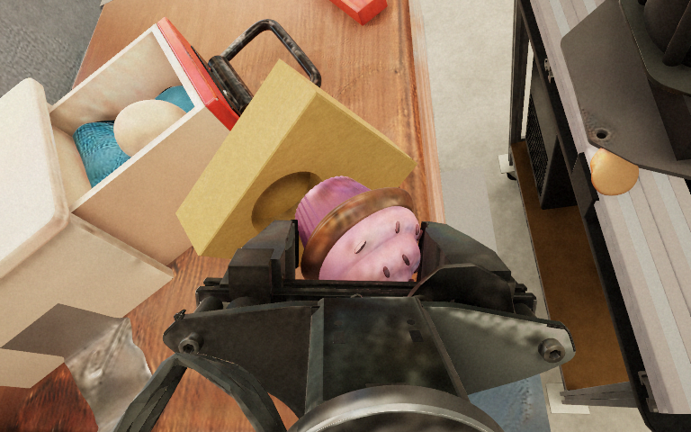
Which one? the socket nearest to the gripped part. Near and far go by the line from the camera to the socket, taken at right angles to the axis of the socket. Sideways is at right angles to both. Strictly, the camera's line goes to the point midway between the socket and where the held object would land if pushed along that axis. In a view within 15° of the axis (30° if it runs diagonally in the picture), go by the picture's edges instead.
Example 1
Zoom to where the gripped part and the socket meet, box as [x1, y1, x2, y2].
[120, 10, 440, 330]
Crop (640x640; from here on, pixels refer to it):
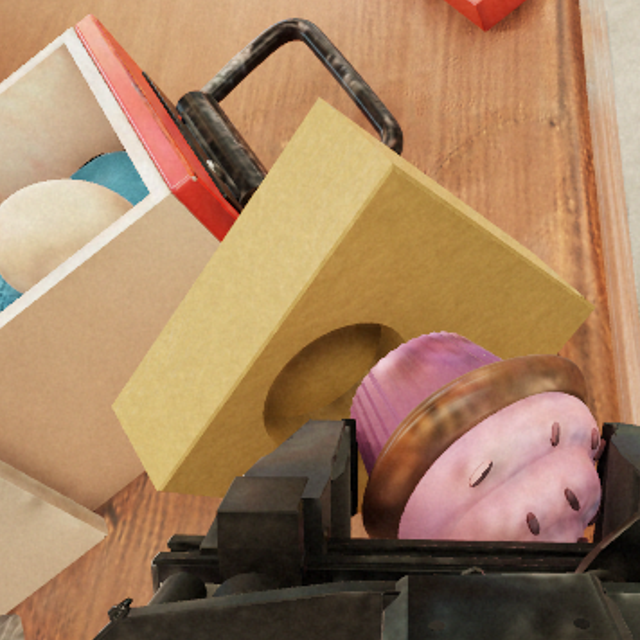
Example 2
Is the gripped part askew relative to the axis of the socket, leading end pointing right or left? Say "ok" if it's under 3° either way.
ok
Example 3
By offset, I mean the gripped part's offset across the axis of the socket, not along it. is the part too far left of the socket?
no
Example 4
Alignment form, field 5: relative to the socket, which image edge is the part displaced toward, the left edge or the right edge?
Right edge
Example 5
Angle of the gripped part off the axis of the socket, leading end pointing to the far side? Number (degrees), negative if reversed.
-2
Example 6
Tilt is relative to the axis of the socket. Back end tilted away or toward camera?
away
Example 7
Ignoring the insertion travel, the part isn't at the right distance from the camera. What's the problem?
It's too close to the camera.
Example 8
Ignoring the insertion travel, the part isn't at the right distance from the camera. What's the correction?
Move it farther from the camera.
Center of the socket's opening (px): (339,390)
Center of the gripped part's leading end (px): (410,385)
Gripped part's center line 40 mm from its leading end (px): (523,523)
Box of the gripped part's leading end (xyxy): [346, 328, 469, 438]
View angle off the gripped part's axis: 57°
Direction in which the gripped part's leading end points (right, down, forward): [-0.56, -0.67, 0.49]
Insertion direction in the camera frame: [-0.57, -0.64, 0.52]
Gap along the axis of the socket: 21.8 mm
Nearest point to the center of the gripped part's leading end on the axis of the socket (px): (386,449)
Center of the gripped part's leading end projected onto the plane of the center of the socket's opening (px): (358,325)
